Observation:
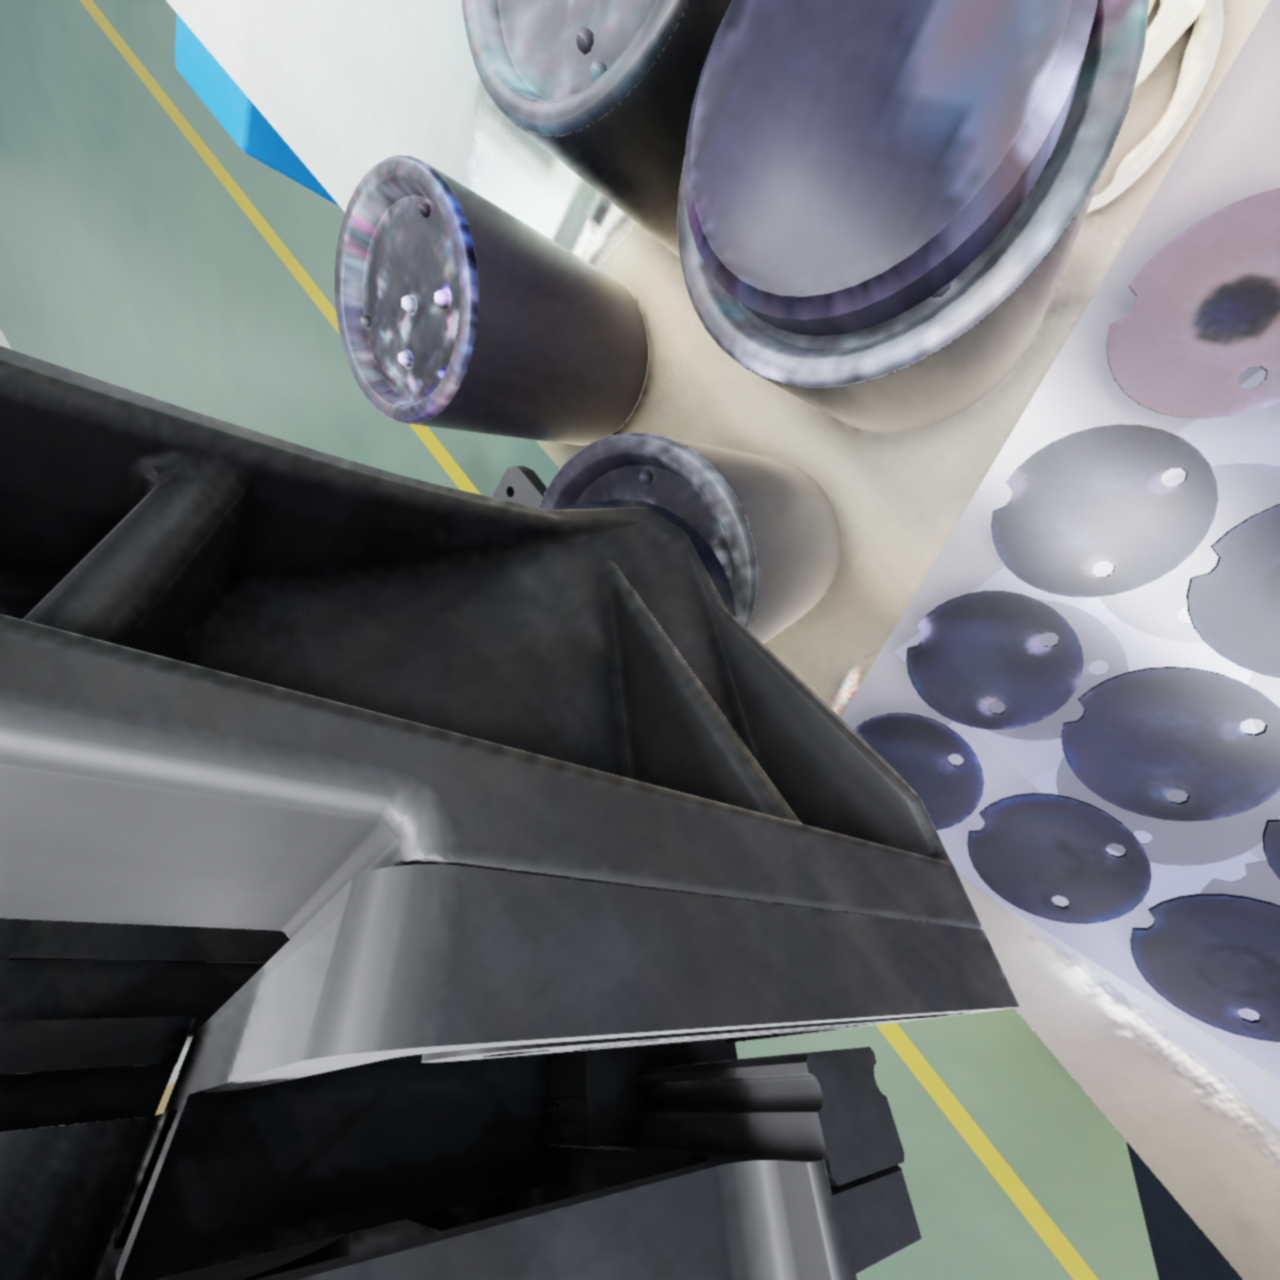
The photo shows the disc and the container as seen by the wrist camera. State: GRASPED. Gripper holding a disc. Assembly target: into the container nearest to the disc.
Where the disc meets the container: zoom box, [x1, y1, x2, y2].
[360, 400, 970, 1010]
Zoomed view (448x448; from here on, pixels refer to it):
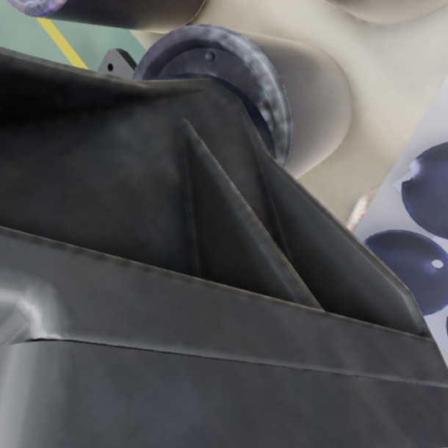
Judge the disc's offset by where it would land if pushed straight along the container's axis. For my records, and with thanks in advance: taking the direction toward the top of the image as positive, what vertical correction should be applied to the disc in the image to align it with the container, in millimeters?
+10 mm
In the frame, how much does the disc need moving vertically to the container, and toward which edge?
10 mm, toward the top edge
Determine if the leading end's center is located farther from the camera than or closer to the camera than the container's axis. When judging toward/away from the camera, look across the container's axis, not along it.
closer
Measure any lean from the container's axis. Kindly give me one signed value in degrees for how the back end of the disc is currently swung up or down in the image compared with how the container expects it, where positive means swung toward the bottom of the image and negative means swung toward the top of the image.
+5°
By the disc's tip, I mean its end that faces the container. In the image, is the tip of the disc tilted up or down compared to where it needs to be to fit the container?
up
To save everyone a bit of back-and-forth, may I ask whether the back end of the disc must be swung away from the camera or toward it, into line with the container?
Away
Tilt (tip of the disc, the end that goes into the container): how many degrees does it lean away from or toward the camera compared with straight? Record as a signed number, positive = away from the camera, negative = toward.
3°
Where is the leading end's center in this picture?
(196, 158)
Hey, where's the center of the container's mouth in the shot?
(194, 129)
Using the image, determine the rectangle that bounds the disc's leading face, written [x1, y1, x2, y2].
[132, 72, 276, 233]
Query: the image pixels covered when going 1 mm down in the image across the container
2.7
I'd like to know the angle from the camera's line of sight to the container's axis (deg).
36
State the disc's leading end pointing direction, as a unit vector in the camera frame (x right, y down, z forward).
[0.48, -0.30, 0.82]
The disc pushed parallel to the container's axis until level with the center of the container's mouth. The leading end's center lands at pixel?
(205, 155)
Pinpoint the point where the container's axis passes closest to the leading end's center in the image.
(185, 131)
